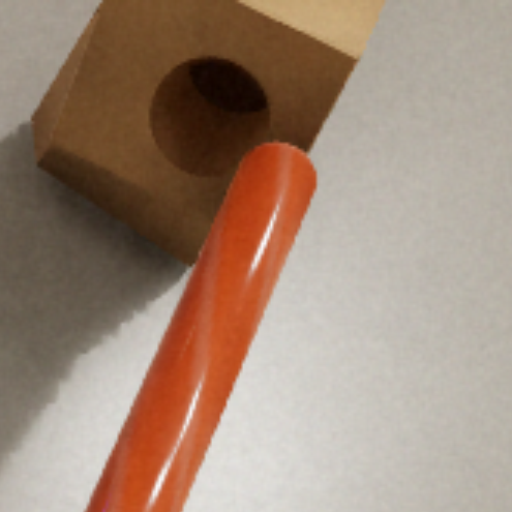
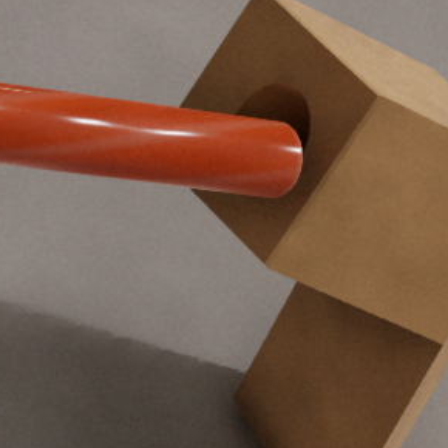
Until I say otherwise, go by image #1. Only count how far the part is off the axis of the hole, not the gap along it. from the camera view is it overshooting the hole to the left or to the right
to the right
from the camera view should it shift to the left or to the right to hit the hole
to the left
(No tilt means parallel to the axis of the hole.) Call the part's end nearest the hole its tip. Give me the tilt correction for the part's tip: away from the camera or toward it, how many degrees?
Away from the camera, 13°
